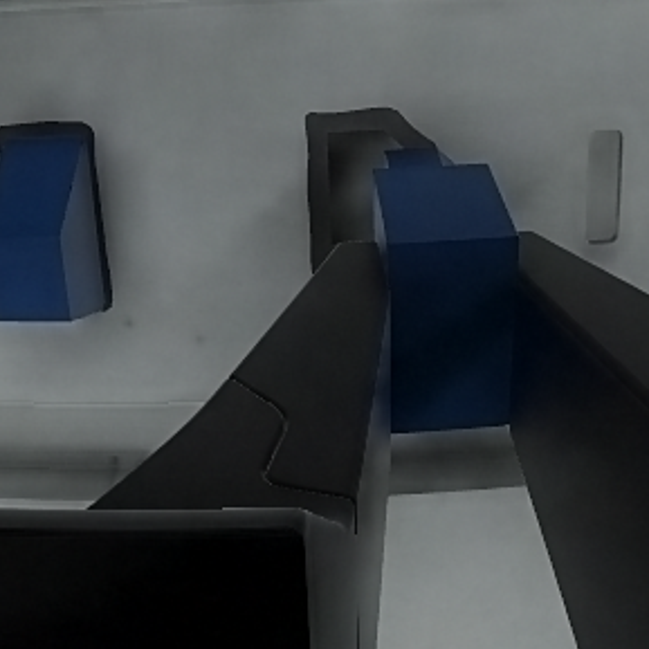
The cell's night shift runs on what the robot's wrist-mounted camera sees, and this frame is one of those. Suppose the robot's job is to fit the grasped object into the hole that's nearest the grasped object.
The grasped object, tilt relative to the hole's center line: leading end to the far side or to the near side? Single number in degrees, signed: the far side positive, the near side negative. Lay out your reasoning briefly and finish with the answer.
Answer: If it were straight, the grasped object would be seen about 22° from end-on
It's seen about 27° from end-on
Its tail end leans 27 - 22 = 5° to the far side, so its leading end points to the near side
Answer: -5

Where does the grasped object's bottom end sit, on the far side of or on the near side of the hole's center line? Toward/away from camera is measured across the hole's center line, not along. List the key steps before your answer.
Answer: Leading end at (419, 215), hole at (373, 206)
Gap along the axis ≈ 1.0 mm
Pushed straight in, it lands at (418, 211)
Its miss has a component of 15.2 px to the far side
Scale that way ≈ 8.08 px/mm
Offset = 15.2 / 8.08 = 1.9 mm
Answer: Far side

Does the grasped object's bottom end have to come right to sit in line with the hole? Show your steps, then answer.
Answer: Leading end at (419, 215), hole at (373, 206)
Gap along the axis ≈ 1.0 mm
Pushed straight in, it lands at (418, 211)
Its miss has a component of 43.3 px right
Scale that way ≈ 8.68 px/mm
Offset = 43.3 / 8.68 = 5.0 mm
Answer: No

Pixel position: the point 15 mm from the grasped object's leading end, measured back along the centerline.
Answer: (436, 278)

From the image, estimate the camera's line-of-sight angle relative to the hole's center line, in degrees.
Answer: 21

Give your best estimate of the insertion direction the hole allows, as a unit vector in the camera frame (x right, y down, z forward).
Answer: [0.04, -0.23, 0.97]

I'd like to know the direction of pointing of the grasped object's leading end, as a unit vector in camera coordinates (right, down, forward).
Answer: [0.02, -0.32, 0.95]
